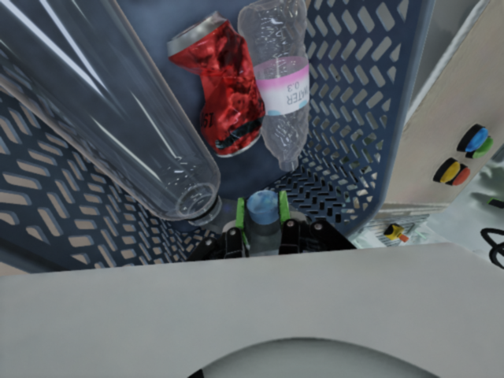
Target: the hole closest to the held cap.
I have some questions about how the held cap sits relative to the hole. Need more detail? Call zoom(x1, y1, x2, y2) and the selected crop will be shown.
zoom(220, 190, 320, 290)
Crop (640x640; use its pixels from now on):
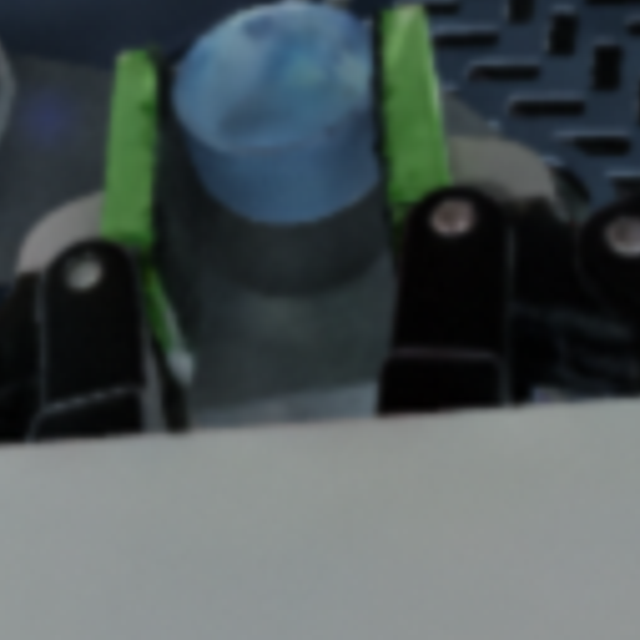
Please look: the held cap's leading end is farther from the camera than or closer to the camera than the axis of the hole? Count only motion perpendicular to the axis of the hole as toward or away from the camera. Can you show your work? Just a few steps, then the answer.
Leading end at (297, 149), hole at (297, 206)
Gap along the axis ≈ 21.1 mm
Pushed straight in, it lands at (320, 233)
Its miss has a component of 32.9 px closer to the camera
Scale that way ≈ 4.91 px/mm
Offset = 32.9 / 4.91 = 6.7 mm
Final answer: Closer
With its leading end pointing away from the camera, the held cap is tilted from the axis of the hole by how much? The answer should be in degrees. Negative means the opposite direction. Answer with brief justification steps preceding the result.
Leading end at (297, 149)
10 mm back along its center line: (285, 104)
If it were straight, that would be at (285, 105)
The difference has a component of 1.1 px farther from the camera
At about 5.04 px/mm, that's 1.1 / 5.04 = 0.2 mm
Its tail end leans asin(0.2 / 10) = 1° that way, so its leading end points closer to the camera
Final answer: -1
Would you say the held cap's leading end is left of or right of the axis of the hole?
Right
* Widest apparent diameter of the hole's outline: 213 px
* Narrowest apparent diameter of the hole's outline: 168 px
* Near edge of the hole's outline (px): (321, 292)
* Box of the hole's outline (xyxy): [195, 125, 404, 296]
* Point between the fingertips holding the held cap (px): (284, 81)
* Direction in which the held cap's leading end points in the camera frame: [0.23, 0.73, 0.64]
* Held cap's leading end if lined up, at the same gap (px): (273, 122)
